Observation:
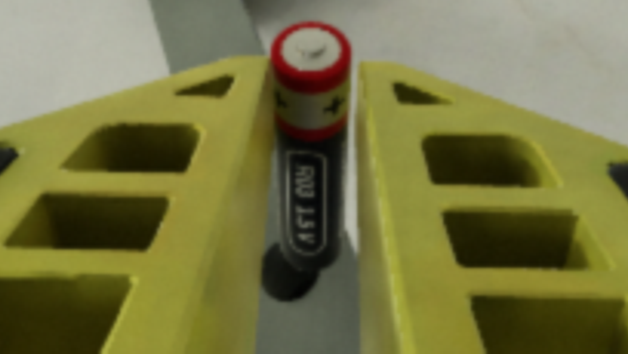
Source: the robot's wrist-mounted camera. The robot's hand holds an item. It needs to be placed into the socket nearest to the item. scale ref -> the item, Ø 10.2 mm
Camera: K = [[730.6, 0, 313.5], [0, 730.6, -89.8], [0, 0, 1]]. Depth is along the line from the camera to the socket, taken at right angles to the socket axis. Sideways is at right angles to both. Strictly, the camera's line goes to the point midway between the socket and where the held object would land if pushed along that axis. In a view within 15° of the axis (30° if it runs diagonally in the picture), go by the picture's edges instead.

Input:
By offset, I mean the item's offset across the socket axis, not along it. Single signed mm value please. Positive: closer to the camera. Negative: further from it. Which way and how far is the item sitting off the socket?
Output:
7.3
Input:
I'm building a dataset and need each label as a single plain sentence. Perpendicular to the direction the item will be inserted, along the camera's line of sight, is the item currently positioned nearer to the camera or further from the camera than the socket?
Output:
It is positioned nearer to the camera.
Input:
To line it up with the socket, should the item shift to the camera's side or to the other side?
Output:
the other side
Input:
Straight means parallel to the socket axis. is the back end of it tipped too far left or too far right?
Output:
right
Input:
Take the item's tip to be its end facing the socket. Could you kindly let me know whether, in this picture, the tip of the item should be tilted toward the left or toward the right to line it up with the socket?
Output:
The tip should be tilted toward the right.
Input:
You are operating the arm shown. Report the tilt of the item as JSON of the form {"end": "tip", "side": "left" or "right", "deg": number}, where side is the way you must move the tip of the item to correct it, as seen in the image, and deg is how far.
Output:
{"end": "tip", "side": "right", "deg": 15}
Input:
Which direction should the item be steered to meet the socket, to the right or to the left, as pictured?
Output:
It should be steered to the left.
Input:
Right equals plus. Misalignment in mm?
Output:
5.2 mm
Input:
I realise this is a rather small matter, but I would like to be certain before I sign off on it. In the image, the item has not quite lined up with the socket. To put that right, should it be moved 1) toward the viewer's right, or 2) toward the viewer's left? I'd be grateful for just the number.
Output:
2
